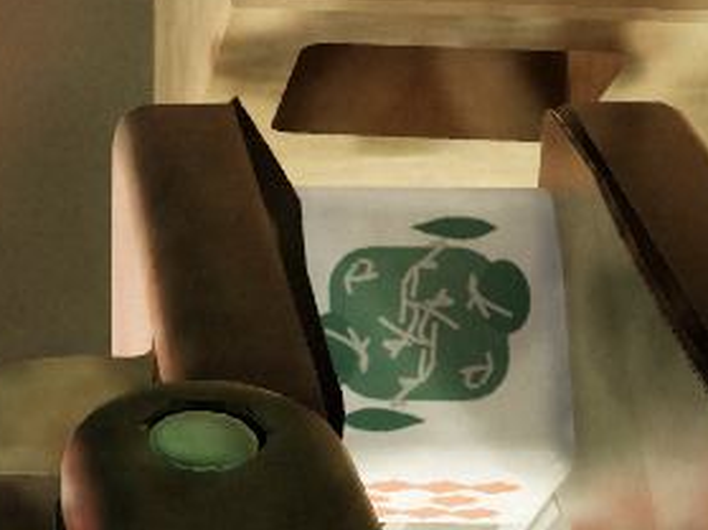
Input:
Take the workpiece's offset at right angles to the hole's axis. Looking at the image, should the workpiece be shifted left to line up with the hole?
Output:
No

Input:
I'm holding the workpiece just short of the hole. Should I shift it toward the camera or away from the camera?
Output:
I should shift it toward the camera.

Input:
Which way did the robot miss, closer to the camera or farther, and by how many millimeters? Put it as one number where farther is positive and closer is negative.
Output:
+3 mm
